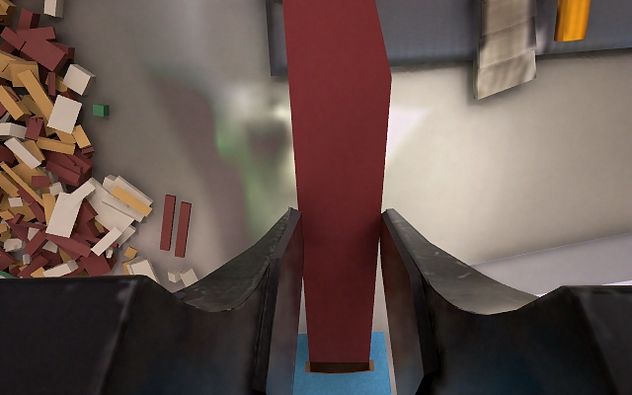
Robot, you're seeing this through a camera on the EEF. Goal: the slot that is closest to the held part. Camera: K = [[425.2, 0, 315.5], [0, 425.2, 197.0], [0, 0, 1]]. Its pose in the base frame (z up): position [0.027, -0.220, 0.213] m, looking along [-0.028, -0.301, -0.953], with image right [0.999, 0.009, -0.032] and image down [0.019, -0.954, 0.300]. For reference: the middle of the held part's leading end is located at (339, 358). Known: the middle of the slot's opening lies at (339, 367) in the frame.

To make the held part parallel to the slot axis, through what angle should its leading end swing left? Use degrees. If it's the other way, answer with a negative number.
-1

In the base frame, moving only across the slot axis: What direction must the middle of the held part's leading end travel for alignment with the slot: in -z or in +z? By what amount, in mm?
1.8 mm -z

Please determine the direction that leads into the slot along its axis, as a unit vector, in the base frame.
[0.05, -0.90, -0.43]

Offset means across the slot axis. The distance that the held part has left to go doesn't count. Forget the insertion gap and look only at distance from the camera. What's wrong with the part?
Too close to the camera.

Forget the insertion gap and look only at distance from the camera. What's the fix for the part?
Move it away from the camera.

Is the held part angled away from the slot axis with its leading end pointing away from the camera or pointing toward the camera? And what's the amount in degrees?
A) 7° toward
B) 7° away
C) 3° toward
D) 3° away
A

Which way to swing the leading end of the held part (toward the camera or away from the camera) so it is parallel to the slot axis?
away

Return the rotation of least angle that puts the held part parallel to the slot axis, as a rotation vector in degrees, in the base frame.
[7, 0, 1]

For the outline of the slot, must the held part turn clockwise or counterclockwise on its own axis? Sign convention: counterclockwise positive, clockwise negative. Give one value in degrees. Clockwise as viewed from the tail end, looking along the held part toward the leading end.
+1

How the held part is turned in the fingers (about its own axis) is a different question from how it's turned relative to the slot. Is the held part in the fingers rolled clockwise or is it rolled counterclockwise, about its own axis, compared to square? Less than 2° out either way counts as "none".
none

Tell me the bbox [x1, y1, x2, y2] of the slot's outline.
[309, 360, 369, 373]

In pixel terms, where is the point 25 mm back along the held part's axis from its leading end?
(338, 323)

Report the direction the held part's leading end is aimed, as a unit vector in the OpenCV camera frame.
[0.04, 0.81, 0.59]

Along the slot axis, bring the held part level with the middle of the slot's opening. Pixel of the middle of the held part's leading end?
(339, 371)
